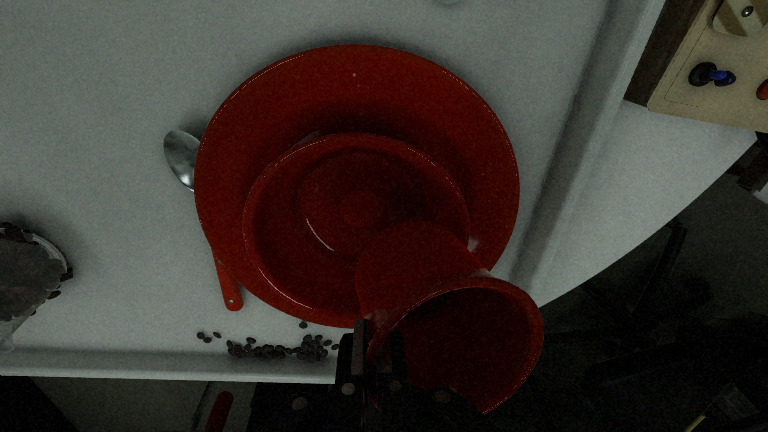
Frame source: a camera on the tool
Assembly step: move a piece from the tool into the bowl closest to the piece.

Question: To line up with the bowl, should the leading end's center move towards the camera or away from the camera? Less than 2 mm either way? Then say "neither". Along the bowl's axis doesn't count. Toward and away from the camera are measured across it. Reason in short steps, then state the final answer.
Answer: Leading end at [410, 271], bowl at [357, 244]
Gap along the axis ≈ 21.6 mm
Pushed straight in, it lands at [407, 252]
Its miss has a component of 10.9 px away from the camera
Scale that way ≈ 1.09 px/mm
Offset = 10.9 / 1.09 = 10.0 mm
=> towards
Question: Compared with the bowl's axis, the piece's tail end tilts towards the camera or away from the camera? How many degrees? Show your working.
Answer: Leading end at [410, 271]
50 mm back along its center line: [435, 318]
If it were straight, that would be at [419, 330]
The difference has a component of 9.0 px towards the camera
At about 1.22 px/mm, that's 9.0 / 1.22 = 7.4 mm
Its tail end leans asin(7.4 / 50) = 9° that way, so its leading end points away from the camera
=> 9° towards
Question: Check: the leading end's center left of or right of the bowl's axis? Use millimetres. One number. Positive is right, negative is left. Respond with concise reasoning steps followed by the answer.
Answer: Leading end at [410, 271], bowl at [357, 244]
Gap along the axis ≈ 21.6 mm
Pushed straight in, it lands at [407, 252]
Its miss has a component of 49.8 px right
Scale that way ≈ 1.35 px/mm
Offset = 49.8 / 1.35 = 36.9 mm
=> 36.9
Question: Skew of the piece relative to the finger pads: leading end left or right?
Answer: left
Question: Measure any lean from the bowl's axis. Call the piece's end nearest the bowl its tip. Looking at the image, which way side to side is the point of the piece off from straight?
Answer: Left
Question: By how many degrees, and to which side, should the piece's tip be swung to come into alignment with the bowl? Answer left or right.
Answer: 11 degrees, right
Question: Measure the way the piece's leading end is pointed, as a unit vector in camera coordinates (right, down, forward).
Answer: [-0.21, -0.37, 0.90]
